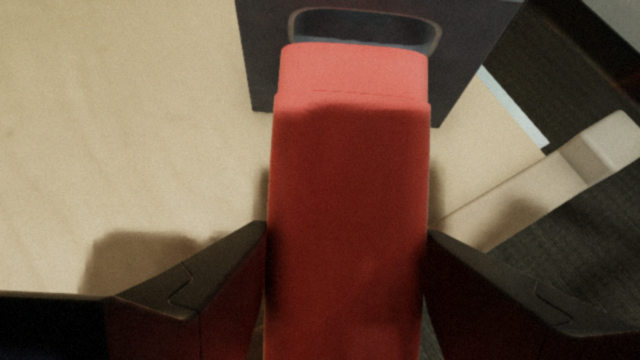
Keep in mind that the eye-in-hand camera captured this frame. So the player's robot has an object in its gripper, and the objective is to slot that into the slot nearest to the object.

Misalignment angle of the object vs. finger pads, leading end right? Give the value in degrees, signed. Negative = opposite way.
0

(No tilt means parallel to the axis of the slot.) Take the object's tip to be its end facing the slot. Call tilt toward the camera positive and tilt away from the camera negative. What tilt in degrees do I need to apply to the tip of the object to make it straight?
-12°

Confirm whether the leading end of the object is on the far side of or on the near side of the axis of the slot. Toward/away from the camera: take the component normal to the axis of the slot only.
near side

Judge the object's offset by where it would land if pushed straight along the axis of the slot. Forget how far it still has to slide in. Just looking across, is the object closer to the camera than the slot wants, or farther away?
closer

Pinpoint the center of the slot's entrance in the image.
(363, 36)

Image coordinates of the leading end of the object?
(353, 59)

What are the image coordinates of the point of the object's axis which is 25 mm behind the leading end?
(349, 145)

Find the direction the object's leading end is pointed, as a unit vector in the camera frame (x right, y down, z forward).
[0.06, -0.98, 0.17]

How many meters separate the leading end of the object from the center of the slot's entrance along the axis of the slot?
0.014 m

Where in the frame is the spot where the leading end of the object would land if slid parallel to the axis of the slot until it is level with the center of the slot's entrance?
(355, 22)
